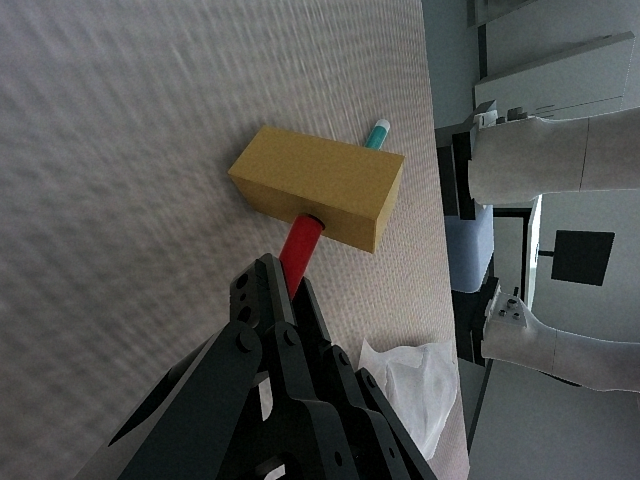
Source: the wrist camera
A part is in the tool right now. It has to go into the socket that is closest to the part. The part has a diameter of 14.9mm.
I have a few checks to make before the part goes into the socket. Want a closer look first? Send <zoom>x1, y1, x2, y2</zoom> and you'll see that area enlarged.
<zoom>250, 170, 380, 300</zoom>
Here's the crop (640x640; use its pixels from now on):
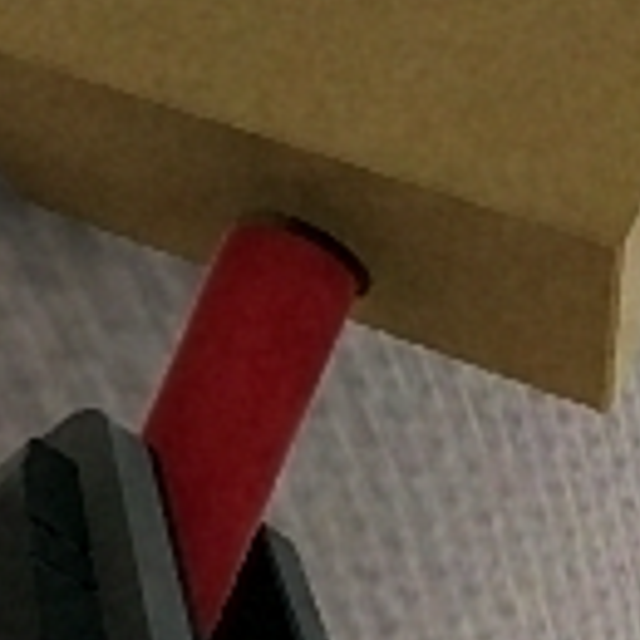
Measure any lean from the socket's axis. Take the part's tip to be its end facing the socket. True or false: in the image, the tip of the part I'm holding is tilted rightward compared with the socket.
False
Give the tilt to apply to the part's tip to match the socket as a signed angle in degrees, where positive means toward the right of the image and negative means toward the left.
+6°
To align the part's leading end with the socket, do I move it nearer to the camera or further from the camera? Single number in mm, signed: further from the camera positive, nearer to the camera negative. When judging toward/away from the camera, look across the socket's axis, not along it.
7
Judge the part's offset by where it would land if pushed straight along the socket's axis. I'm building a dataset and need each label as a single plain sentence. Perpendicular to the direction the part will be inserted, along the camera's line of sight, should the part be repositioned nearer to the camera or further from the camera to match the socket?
It should be repositioned further from the camera.
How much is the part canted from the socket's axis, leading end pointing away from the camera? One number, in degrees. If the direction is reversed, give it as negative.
3
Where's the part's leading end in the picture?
(288, 267)
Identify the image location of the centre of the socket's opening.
(303, 255)
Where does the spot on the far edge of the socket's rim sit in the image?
(290, 279)
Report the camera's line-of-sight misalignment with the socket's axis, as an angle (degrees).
67
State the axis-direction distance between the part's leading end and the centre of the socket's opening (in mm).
5
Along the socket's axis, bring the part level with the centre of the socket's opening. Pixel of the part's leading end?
(311, 227)
